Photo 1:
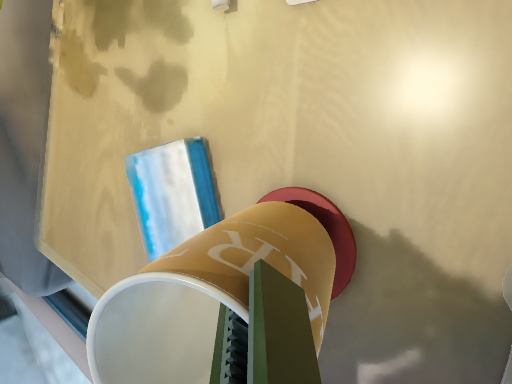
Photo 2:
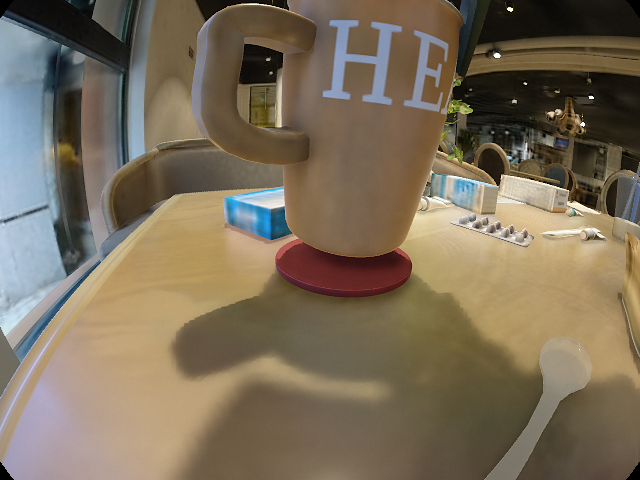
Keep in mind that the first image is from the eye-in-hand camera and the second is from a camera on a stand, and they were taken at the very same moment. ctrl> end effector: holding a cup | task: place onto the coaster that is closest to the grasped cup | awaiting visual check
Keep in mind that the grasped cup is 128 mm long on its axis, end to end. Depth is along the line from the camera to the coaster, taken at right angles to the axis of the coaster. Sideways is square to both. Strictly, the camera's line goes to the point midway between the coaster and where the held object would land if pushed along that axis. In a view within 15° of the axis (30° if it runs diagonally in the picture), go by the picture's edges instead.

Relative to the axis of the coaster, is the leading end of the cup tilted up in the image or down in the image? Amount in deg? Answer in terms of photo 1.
Up, 10°
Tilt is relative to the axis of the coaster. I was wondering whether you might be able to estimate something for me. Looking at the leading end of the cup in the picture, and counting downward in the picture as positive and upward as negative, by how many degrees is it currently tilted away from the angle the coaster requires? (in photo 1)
-10°
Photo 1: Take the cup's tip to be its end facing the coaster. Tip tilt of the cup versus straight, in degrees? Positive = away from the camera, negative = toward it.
+7°
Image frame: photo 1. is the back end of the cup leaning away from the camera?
no
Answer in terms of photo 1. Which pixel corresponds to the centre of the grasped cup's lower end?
[279, 254]
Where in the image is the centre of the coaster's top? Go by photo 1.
[294, 248]
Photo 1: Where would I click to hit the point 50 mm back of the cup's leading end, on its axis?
[253, 288]
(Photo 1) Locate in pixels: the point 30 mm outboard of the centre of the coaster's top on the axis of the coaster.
[274, 260]
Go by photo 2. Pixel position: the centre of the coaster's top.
[344, 254]
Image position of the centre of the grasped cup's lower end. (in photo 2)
[346, 223]
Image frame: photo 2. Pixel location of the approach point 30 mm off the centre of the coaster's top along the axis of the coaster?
[346, 209]
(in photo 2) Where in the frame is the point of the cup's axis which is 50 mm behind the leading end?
[358, 144]
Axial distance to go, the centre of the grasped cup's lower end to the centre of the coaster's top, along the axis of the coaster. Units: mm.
20.2 mm
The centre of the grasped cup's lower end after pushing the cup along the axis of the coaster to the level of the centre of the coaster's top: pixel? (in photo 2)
[344, 253]
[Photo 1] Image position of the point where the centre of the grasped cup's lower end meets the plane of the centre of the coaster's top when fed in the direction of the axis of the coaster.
[293, 246]
